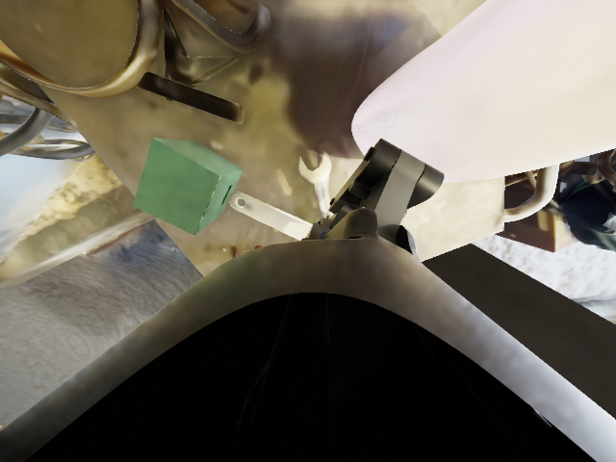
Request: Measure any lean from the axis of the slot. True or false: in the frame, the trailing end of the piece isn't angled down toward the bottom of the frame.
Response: True
